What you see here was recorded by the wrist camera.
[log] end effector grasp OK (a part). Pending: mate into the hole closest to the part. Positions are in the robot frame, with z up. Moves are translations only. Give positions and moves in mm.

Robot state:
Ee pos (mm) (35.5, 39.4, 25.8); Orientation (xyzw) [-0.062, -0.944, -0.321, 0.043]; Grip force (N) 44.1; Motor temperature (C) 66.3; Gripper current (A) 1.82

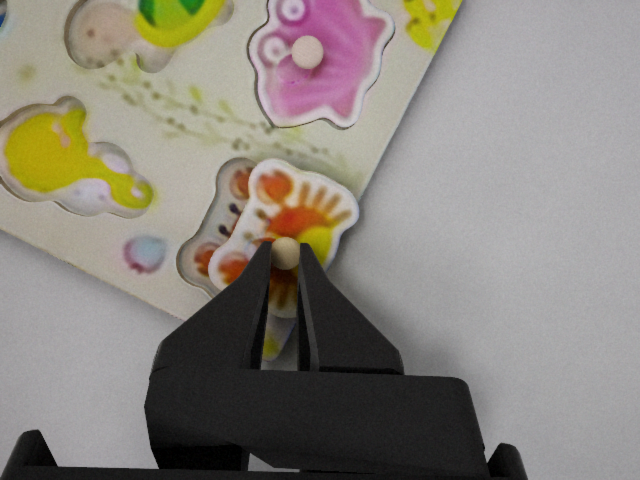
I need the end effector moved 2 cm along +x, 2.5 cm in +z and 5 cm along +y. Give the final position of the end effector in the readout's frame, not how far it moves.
(55.5, 89.4, 50.8)
